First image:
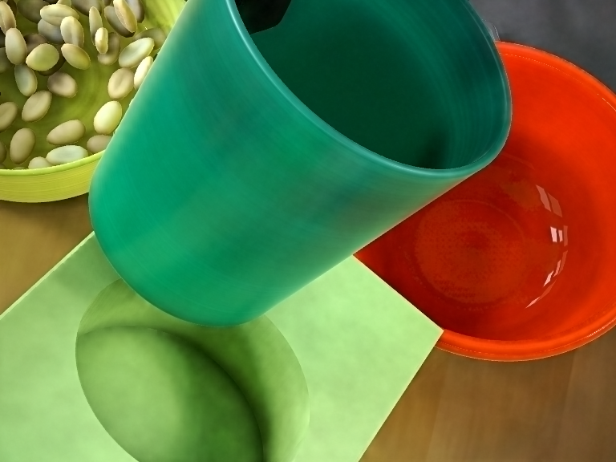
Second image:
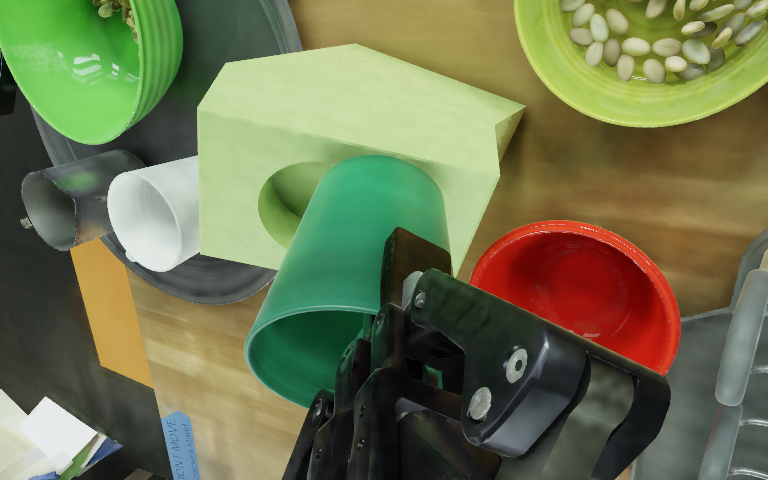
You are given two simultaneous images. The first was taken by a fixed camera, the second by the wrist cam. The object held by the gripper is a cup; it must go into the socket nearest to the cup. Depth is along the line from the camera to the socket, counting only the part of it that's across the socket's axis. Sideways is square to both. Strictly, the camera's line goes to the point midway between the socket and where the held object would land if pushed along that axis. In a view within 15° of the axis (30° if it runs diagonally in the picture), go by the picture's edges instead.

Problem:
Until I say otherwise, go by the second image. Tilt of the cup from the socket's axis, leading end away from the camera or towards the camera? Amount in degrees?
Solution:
5° towards
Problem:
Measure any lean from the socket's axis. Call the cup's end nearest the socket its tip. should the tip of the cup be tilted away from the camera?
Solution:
yes
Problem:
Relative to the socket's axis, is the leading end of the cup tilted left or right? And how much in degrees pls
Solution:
0°
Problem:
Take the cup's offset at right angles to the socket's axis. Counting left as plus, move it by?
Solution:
24 mm
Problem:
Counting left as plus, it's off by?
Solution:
-24 mm
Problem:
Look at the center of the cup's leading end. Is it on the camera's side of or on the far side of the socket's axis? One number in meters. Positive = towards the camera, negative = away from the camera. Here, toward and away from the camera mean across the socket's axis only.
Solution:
0.025
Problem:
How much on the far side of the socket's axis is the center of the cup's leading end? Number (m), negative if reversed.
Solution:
-0.025
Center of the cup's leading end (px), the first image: [186, 232]
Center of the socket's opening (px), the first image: [196, 375]
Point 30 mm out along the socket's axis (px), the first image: [251, 307]
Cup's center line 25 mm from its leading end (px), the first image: [237, 178]
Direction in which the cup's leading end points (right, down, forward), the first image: [-0.54, 0.53, 0.66]
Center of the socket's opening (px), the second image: [323, 215]
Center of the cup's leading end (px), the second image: [380, 202]
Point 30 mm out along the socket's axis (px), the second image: [312, 259]
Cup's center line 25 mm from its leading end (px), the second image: [373, 245]
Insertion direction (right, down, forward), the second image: [0.08, -0.68, 0.73]
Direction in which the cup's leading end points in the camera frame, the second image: [0.10, -0.74, 0.66]
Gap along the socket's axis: 0.012 m
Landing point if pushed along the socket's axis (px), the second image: [382, 185]
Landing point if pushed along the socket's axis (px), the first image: [167, 259]
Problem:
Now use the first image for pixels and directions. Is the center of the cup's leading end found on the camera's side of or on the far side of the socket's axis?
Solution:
Far side
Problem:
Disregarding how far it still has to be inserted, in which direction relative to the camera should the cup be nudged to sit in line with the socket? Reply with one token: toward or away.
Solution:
toward
